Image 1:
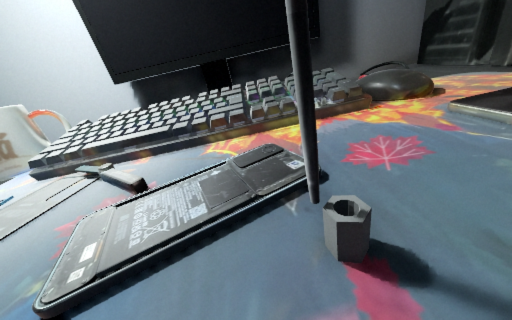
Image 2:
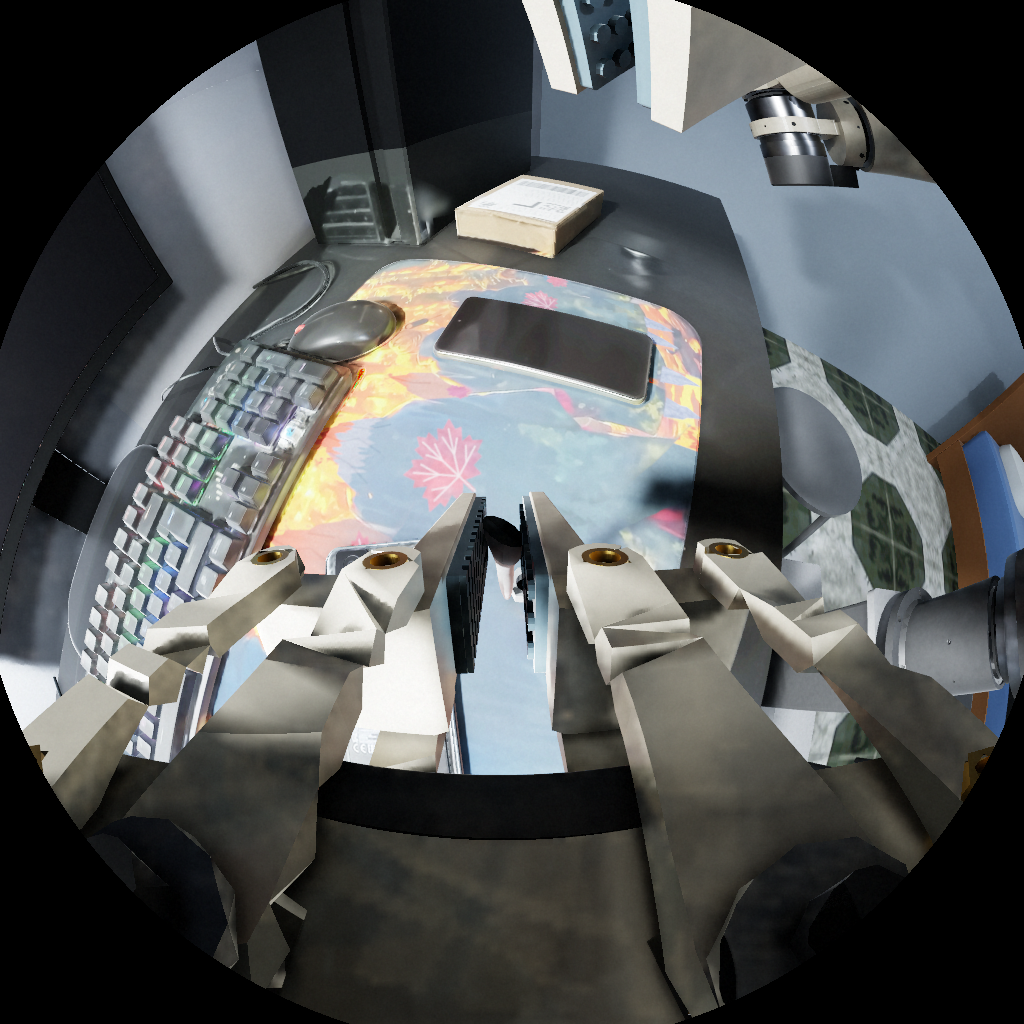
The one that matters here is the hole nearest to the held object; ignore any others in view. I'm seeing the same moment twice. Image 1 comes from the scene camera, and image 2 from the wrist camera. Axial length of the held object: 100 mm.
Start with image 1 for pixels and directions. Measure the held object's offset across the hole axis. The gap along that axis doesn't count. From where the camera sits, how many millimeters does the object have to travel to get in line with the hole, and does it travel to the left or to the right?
11.3 mm, to the right
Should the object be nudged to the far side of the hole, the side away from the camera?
No
